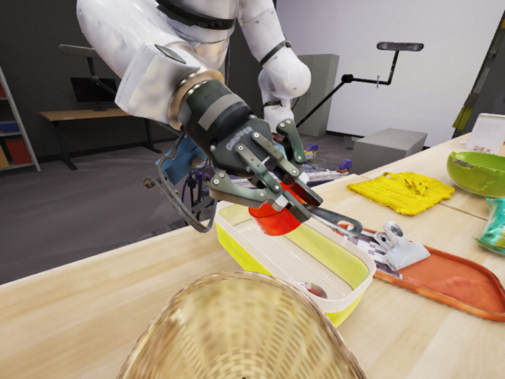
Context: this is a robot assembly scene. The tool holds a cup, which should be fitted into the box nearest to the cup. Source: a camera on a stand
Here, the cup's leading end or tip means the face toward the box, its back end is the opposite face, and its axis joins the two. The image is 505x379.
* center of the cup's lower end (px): [283, 217]
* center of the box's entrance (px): [281, 229]
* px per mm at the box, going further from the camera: 0.4
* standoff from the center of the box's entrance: 20.0 mm
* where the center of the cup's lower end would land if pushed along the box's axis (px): [282, 229]
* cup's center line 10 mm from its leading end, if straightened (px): [284, 211]

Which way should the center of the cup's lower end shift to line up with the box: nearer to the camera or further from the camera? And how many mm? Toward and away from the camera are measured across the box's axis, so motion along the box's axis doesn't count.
Can't tell exactly from this view: somewhere between 1.0 mm nearer and 9.0 mm further. A closer look or another angle would help.

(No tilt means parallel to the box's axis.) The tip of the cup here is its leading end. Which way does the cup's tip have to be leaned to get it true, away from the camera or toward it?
Toward

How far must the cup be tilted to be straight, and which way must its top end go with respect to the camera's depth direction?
10 degrees, top end away from the camera

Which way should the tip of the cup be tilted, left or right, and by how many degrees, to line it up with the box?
Left, 29 degrees

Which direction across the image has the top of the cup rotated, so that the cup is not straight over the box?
Left
